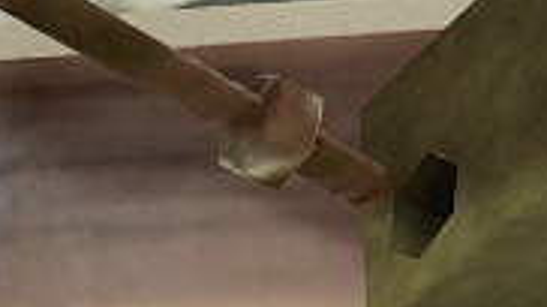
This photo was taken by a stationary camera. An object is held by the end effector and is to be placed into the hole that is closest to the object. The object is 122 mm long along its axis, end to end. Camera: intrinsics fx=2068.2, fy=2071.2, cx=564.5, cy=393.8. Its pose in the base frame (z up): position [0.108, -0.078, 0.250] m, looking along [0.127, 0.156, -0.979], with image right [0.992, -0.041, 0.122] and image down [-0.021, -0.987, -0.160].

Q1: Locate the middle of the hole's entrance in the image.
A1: [423, 204]

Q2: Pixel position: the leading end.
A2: [375, 189]

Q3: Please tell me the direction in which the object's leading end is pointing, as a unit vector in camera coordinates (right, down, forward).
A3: [0.73, 0.38, 0.57]

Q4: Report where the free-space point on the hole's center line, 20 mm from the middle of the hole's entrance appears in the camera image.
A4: [242, 123]

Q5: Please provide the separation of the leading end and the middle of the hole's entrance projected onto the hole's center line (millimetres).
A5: 2.1

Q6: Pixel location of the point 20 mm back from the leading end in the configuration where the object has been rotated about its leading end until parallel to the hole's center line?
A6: [194, 108]

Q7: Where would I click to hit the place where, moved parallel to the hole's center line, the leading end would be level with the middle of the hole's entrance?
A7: [393, 198]

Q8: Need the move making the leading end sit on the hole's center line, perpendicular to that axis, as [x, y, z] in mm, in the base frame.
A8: [2.6, -2.0, 5.1]

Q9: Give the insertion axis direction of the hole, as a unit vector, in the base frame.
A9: [0.82, -0.25, -0.51]

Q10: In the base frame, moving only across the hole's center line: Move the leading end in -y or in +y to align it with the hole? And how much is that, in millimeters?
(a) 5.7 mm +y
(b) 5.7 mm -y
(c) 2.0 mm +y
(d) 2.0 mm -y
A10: d

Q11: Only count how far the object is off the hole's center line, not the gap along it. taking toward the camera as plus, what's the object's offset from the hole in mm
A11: -6.1 mm

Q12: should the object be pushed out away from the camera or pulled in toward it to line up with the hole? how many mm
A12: pulled in toward the camera, 6.1 mm

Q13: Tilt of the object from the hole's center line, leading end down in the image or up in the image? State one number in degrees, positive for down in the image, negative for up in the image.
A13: +5

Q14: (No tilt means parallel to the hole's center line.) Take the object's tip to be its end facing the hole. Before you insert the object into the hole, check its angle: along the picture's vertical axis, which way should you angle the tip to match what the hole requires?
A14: Up

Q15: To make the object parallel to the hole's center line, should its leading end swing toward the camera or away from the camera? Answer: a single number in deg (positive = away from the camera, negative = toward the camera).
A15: 0
